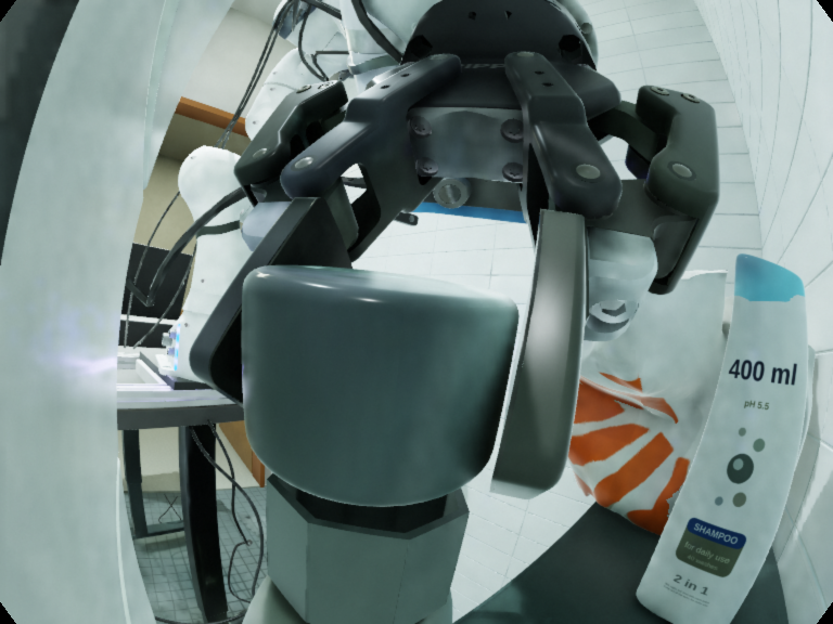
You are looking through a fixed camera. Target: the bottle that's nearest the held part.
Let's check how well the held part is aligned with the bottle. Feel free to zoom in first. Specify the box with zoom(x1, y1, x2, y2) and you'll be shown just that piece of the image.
zoom(160, 230, 530, 600)
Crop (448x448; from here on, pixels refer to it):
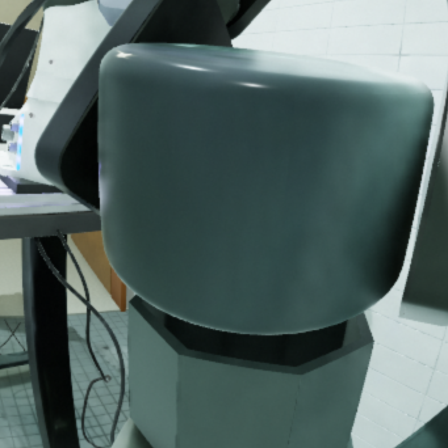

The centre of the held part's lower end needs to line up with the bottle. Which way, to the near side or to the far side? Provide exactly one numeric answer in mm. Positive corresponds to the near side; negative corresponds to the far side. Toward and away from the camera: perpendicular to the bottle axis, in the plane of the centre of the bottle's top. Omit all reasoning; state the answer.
0.3

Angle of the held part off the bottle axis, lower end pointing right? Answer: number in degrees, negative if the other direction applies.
2

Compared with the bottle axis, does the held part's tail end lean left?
yes

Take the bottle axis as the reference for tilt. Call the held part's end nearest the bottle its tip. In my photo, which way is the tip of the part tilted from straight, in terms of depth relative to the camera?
Away from the camera

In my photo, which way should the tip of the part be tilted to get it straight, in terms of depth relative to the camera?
Toward the camera
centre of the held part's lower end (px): [255, 247]
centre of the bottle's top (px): [255, 305]
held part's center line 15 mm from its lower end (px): [266, 131]
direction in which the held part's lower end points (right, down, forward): [-0.12, 0.98, 0.16]
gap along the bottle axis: 8.0 mm
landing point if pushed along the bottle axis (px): [248, 304]
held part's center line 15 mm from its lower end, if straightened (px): [272, 128]
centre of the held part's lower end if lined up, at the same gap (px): [263, 248]
